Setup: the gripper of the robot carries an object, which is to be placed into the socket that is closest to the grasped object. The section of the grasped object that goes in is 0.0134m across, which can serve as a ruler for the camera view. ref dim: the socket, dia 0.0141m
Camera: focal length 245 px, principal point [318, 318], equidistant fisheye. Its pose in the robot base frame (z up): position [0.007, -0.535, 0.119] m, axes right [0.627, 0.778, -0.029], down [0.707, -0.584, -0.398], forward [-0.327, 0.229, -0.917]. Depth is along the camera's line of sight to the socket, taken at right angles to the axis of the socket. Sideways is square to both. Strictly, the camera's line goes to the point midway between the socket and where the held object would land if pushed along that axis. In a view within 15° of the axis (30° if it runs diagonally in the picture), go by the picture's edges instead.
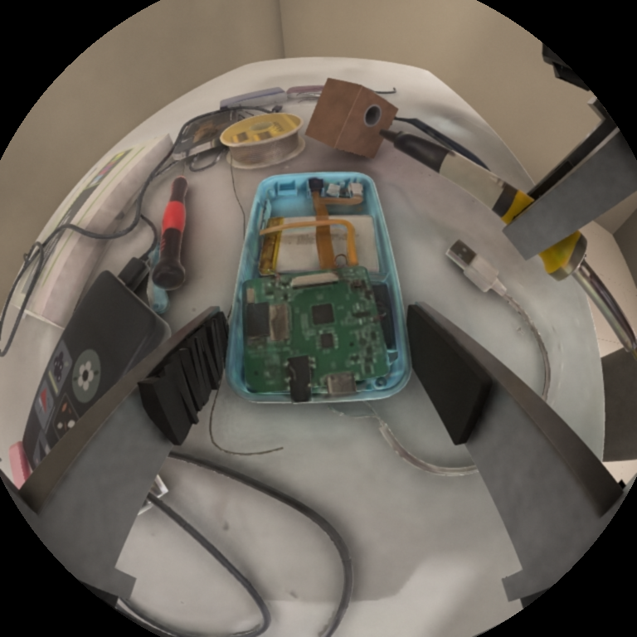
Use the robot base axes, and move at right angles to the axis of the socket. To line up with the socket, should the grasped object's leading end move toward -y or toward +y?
+y
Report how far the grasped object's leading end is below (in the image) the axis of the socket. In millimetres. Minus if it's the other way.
+8.4
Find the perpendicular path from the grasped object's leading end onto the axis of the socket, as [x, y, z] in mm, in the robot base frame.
[0.0, 2.5, 8.2]
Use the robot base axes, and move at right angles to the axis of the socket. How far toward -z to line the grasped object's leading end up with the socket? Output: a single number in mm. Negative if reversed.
-8.2
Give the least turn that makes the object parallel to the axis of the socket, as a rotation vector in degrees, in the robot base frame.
[0, 0, -6]
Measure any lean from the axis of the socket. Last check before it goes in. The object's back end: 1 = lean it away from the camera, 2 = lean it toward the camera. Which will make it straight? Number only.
2
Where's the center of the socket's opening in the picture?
[372, 115]
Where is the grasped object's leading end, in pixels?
[381, 132]
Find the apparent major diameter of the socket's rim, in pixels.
20 px
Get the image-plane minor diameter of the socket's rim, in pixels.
14 px
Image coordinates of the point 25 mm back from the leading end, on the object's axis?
[416, 147]
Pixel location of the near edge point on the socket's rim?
[366, 112]
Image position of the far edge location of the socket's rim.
[378, 118]
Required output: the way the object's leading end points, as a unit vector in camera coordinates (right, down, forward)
[-0.71, -0.63, 0.31]
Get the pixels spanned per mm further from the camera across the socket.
1.0
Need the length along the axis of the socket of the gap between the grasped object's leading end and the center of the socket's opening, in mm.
10.6 mm
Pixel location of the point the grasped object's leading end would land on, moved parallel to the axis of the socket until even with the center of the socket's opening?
[369, 127]
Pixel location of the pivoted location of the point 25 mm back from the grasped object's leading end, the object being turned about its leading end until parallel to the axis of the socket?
[414, 148]
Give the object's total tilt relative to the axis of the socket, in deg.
6°
